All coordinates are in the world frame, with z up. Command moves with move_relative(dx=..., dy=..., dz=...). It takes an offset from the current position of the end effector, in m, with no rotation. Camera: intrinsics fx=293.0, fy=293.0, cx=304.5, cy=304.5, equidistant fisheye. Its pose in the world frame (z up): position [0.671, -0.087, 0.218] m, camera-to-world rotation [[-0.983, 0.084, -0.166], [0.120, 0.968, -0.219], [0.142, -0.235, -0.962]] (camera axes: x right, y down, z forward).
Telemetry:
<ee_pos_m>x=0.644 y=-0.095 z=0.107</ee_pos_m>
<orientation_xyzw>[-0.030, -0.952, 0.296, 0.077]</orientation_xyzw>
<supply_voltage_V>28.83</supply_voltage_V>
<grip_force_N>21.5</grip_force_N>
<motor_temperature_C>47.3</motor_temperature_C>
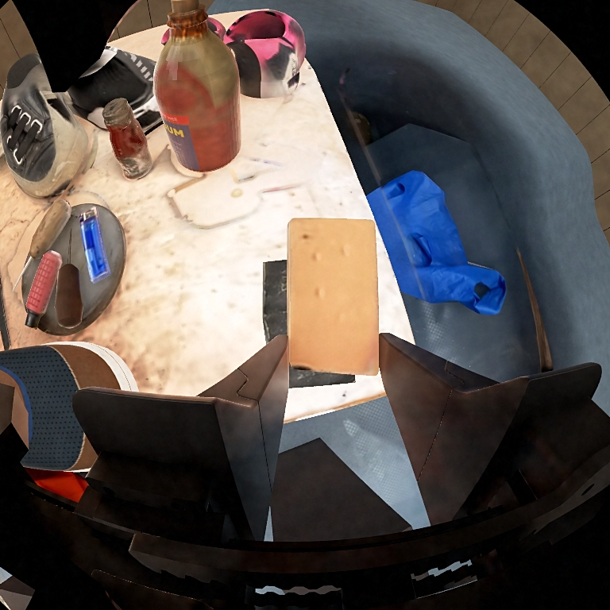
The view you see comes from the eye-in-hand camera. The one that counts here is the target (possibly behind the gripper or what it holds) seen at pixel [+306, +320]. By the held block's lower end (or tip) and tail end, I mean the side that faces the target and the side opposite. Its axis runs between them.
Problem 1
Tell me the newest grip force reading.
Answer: 21.5 N
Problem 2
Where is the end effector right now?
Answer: x=0.644 y=-0.095 z=0.107
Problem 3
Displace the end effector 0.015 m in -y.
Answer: move_relative(dx=0.000, dy=-0.015, dz=0.000)
